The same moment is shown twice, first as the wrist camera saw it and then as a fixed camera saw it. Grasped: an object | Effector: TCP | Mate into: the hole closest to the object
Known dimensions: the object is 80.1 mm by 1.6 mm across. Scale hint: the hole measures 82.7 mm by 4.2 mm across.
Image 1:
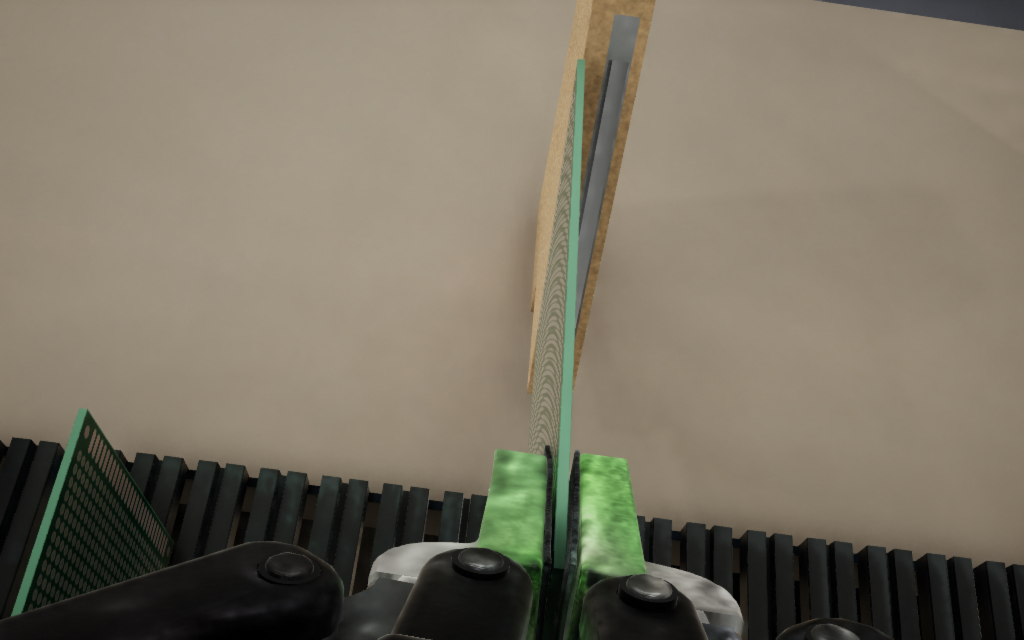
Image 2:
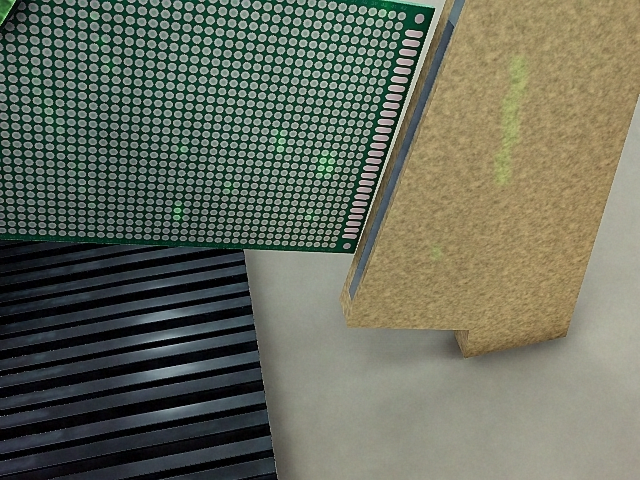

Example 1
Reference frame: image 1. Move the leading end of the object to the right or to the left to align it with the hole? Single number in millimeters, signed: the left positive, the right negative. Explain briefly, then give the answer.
Leading end at (558, 214), hole at (588, 220)
Gap along the axis ≈ 1.4 mm
Pushed straight in, it lands at (558, 210)
Its miss has a component of 30.1 px to the left
Scale that way ≈ 4.36 px/mm
Offset = 30.1 / 4.36 = 6.9 mm
So: -6.9

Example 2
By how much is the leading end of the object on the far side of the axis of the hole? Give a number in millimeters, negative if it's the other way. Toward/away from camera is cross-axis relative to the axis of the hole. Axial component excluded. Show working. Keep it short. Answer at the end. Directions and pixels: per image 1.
Image 1: leading end at (558, 214), hole at (588, 220)
Image 2: leading end at (389, 145), hole at (398, 165)
Let g be the gap along the axis, d the offset away from image 1's camera, and s the offset to the right in image 1
s ≈ -6.9 mm
In image 1 it looks -1.3 mm out along the axis: 0.61 g + 0.79 d + 0.02 s = -1.3
In image 2 it looks 3.2 mm out along the axis: 0.92 g + 0.18 d - 0.35 s = 3.2
Solving: g = 1.3 mm, d = -2.5 mm
So: -2.5

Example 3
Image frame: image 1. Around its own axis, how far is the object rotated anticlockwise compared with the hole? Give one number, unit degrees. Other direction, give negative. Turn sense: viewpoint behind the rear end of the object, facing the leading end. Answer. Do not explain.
1

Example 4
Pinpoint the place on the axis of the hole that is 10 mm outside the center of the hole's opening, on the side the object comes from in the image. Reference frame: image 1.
(587, 247)

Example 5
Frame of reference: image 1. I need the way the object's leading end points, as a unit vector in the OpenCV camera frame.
[0.07, -0.69, 0.72]

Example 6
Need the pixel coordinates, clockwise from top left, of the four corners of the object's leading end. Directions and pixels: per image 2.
(433, 6), (435, 8), (354, 253), (353, 250)

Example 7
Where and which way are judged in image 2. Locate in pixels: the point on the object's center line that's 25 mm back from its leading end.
(303, 137)

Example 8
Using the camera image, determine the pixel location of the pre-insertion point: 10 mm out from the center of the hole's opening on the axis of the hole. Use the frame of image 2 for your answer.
(364, 162)

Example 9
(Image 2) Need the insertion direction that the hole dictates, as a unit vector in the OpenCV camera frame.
[0.95, 0.06, 0.29]

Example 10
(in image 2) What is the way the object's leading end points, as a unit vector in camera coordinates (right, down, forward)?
[0.96, 0.04, 0.29]

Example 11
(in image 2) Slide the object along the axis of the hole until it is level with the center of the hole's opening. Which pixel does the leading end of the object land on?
(393, 145)

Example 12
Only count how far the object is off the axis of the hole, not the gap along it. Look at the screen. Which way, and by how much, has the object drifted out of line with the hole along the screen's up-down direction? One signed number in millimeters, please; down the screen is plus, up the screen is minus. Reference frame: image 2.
-5.3 mm
